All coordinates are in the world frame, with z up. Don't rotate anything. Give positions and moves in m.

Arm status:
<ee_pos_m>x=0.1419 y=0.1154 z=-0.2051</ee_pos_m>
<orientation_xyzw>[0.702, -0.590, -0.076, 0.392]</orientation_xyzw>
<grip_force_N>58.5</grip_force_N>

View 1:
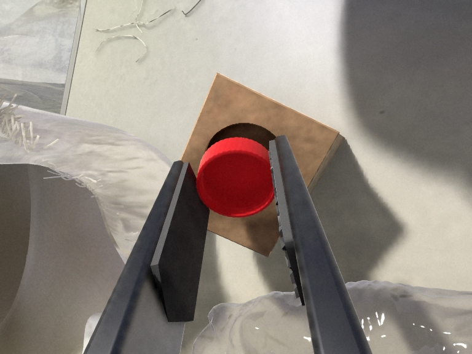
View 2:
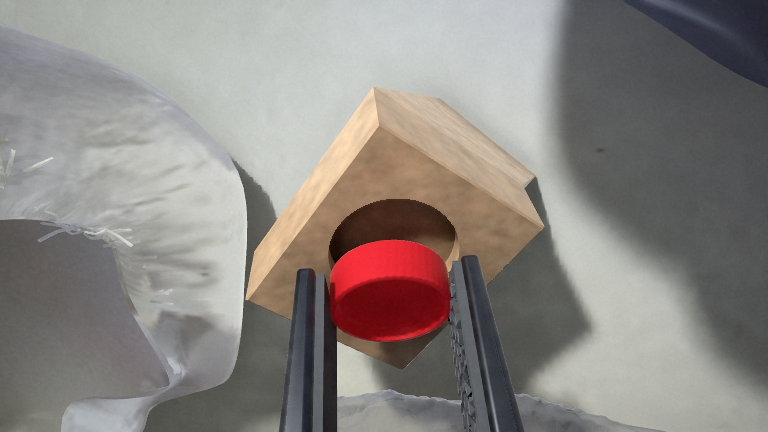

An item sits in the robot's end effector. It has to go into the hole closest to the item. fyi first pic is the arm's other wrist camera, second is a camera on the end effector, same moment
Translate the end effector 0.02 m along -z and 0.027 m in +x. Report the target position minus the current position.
x=0.0270 y=0.0000 z=-0.0200
